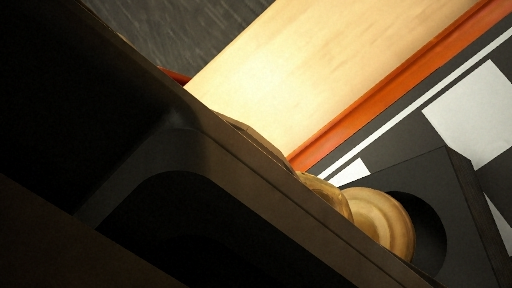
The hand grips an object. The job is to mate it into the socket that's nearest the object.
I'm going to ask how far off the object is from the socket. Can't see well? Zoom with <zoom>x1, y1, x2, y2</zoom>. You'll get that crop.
<zoom>262, 38, 512, 288</zoom>
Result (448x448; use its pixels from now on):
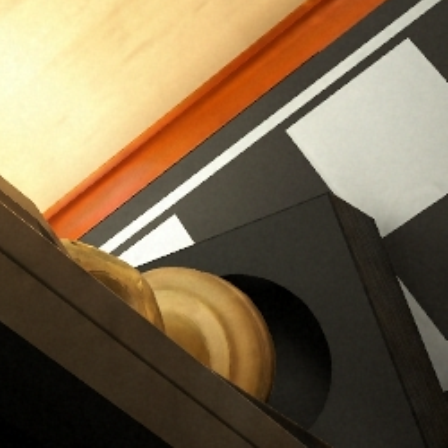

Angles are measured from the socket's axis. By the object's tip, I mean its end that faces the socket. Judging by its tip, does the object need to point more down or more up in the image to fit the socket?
up

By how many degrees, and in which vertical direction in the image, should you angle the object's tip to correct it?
3° up
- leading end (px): [185, 362]
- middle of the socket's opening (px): [239, 364]
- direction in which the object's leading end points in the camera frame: [0.53, 0.21, 0.82]
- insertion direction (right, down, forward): [0.54, 0.16, 0.83]
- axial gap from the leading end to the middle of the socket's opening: 33.1 mm
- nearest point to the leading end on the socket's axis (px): [184, 362]
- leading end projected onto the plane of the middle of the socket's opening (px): [239, 363]
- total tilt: 3°
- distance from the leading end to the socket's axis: 0.2 mm
